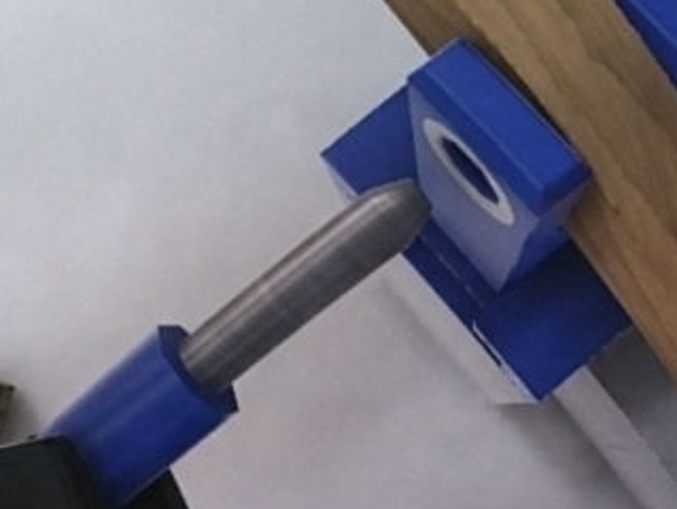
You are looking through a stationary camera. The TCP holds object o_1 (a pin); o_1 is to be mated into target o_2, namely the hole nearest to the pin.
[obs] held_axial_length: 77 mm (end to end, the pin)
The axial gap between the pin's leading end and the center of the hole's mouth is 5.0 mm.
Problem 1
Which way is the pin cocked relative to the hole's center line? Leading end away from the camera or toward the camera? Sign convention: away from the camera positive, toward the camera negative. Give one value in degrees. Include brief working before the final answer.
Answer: If it were straight, the pin would be seen about 81° from end-on
It's seen about 89° from end-on
Its tail end leans 89 - 81 = 8° away from the camera, so its leading end points toward the camera
=> -8
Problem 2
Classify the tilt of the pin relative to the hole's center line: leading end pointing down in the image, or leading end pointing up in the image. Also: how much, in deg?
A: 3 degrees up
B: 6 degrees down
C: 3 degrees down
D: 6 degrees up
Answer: C
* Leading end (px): [422, 192]
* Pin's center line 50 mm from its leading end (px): [114, 440]
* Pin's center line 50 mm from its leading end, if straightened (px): [110, 468]
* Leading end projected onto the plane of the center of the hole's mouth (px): [455, 165]
